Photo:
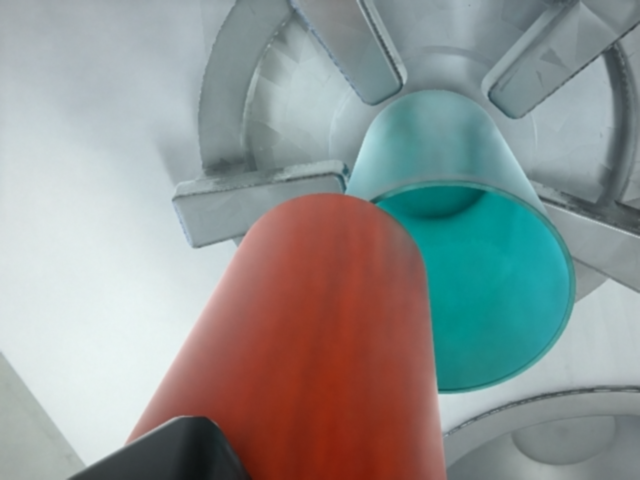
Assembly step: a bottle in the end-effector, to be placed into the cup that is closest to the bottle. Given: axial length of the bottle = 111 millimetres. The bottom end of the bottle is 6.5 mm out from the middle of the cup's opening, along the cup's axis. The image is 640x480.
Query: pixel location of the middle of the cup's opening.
[442, 297]

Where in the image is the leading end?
[329, 285]

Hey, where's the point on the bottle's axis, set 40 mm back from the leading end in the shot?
[301, 426]

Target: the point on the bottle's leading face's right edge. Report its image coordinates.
[428, 290]

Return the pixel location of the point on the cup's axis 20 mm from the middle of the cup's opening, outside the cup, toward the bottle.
[447, 368]

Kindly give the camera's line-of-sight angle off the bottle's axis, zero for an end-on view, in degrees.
26°

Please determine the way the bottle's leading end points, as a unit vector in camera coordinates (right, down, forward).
[0.10, -0.37, 0.92]

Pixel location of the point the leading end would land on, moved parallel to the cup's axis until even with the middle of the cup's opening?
[332, 266]

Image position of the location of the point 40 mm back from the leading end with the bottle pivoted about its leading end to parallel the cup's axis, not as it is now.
[297, 462]

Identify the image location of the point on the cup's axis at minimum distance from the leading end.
[443, 317]

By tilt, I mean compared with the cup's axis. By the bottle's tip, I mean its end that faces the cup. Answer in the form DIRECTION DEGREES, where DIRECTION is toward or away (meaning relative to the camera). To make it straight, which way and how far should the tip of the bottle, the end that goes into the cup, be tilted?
toward 8

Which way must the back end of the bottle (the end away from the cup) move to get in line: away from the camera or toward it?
Away from the camera

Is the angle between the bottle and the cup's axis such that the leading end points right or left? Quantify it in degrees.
Left, 1°

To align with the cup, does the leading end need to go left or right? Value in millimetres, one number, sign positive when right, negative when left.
20

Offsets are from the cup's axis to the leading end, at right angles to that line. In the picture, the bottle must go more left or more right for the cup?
More right

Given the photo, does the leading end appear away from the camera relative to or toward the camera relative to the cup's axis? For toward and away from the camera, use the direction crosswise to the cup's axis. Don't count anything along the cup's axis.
Toward

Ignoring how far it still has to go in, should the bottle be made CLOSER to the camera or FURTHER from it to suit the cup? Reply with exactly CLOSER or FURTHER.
FURTHER
